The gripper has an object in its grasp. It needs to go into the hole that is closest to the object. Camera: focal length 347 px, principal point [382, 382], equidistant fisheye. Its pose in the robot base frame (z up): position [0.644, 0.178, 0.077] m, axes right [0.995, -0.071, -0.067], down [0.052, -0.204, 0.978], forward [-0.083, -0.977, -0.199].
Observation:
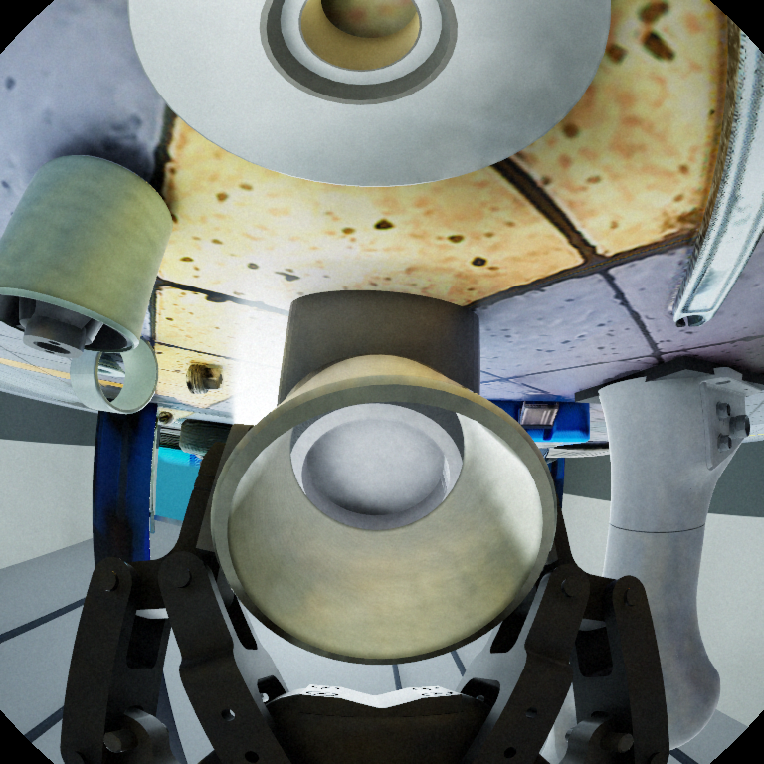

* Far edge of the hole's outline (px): [375, 534]

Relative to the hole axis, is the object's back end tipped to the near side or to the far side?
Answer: Near side

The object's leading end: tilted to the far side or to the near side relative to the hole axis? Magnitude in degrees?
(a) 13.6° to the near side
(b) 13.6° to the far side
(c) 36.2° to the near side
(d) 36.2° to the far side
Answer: b

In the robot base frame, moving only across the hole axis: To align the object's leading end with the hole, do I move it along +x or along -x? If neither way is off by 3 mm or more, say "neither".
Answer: neither

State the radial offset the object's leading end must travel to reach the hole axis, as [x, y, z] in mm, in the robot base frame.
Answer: [-0.8, -18.9, 29.5]

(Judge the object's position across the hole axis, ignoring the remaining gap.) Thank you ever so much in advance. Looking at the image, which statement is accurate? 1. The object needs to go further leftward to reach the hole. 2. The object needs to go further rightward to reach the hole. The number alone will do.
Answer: 1
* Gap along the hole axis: 28.7 mm

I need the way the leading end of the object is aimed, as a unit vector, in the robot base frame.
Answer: [-0.13, -0.94, -0.32]
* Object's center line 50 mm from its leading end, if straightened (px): [377, 570]
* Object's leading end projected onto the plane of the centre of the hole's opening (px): [378, 417]
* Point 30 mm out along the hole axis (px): [374, 528]
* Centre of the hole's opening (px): [375, 483]
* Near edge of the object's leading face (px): [378, 354]
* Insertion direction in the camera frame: [-0.01, -0.36, 0.93]

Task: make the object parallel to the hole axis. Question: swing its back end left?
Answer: Yes

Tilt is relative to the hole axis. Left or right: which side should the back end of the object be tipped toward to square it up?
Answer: Left
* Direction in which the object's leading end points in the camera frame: [-0.04, -0.13, 0.99]
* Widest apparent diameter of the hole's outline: 148 px
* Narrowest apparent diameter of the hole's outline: 116 px

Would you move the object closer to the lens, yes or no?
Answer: No

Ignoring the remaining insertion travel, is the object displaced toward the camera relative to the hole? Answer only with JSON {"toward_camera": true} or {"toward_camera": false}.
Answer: {"toward_camera": true}
